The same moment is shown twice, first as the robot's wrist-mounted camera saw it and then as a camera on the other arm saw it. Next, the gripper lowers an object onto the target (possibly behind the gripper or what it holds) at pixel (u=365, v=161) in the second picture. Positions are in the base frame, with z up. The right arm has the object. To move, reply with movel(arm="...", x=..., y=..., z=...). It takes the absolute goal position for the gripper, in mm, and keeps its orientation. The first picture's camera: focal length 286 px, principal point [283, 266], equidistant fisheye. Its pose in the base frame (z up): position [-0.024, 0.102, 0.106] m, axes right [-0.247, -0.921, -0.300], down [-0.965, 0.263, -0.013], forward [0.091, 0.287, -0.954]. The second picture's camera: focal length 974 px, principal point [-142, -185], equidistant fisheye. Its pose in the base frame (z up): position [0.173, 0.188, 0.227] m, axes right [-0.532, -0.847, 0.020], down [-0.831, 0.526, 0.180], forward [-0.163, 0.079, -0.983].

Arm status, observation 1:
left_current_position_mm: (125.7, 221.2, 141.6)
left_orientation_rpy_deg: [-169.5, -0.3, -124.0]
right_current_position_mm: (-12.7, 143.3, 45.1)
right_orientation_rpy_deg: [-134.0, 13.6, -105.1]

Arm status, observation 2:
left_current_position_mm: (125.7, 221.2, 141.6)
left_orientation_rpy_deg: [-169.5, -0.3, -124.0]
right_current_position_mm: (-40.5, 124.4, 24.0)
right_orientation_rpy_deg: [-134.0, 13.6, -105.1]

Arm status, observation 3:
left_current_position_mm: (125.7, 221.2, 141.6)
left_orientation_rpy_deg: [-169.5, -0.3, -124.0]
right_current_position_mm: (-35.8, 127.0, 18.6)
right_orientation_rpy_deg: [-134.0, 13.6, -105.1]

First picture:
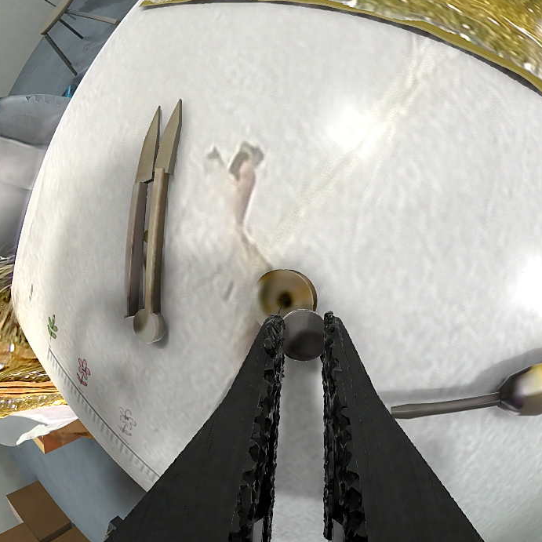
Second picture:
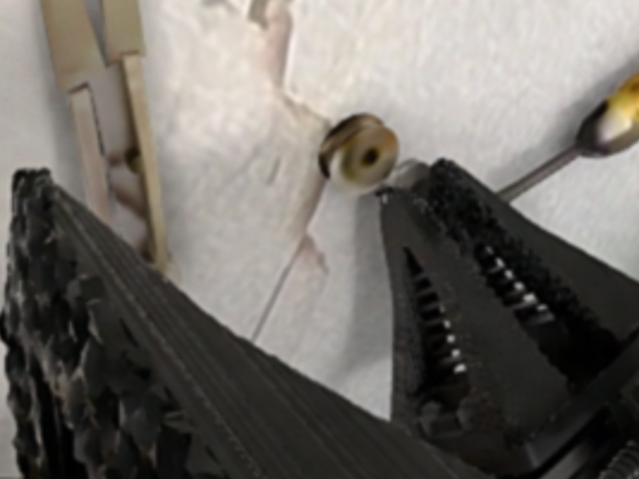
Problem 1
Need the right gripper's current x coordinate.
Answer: -35.8 mm

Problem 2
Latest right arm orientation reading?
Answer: [-134.0, 13.6, -105.1]
